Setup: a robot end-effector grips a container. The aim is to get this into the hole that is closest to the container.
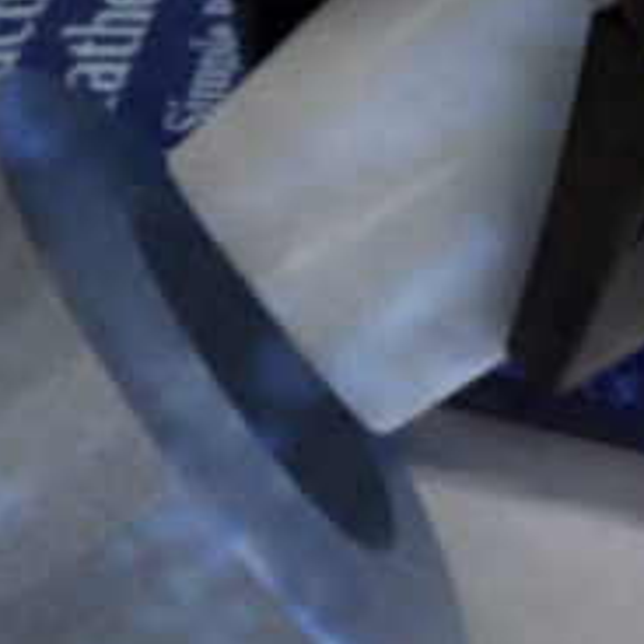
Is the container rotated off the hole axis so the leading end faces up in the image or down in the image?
down
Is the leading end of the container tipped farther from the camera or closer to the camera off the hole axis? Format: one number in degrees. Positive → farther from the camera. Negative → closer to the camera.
-4
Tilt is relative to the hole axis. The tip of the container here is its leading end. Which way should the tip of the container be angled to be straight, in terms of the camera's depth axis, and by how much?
Away from the camera, 4°
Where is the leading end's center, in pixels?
(278, 294)
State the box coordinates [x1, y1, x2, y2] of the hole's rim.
[127, 184, 396, 553]
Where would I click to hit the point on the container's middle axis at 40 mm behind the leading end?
(557, 68)
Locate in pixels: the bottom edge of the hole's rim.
(397, 539)
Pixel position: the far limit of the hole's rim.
(302, 333)
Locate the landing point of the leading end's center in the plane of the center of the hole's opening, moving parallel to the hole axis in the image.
(250, 315)
